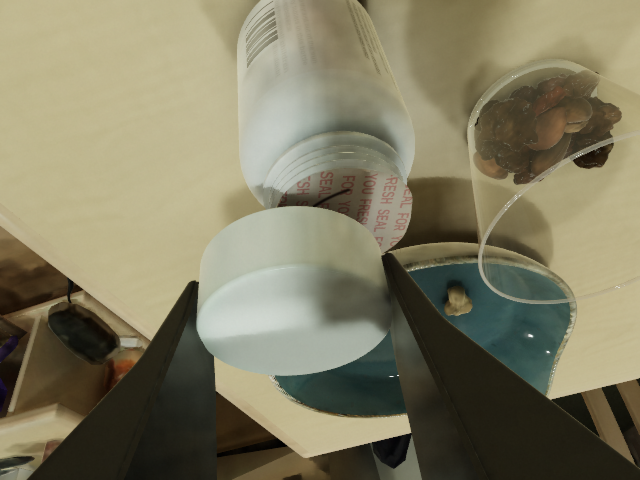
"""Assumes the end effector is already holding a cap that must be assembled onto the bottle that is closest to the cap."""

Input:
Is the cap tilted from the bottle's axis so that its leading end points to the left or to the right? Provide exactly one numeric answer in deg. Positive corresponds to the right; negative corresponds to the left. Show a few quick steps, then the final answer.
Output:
Leading end at (292, 270)
10 mm back along its center line: (294, 303)
If it were straight, that would be at (295, 304)
The difference has a component of 0.9 px to the left
At about 4.29 px/mm, that's 0.9 / 4.29 = 0.2 mm
Its rear end leans asin(0.2 / 10) = 1° that way, so its leading end points to the right
Final answer: 1
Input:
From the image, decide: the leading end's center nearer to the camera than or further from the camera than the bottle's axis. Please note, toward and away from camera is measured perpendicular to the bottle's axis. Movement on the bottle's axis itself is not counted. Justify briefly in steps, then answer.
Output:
Leading end at (292, 270), bottle at (343, 225)
Gap along the axis ≈ 9.4 mm
Pushed straight on, it lands at (289, 241)
Its miss has a component of 8.4 px further from the camera
Scale that way ≈ 2.58 px/mm
Offset = 8.4 / 2.58 = 3.3 mm
Final answer: Further
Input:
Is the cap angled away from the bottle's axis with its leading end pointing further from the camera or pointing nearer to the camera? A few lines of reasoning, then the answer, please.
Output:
If it were straight, the cap would be seen about 52° from end-on
It's seen about 51° from end-on
Its rear end leans 52 - 51 = 1° nearer to the camera, so its leading end points further from the camera
Final answer: Further
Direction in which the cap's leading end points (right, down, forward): [-0.10, -0.73, 0.67]
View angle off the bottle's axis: 48°
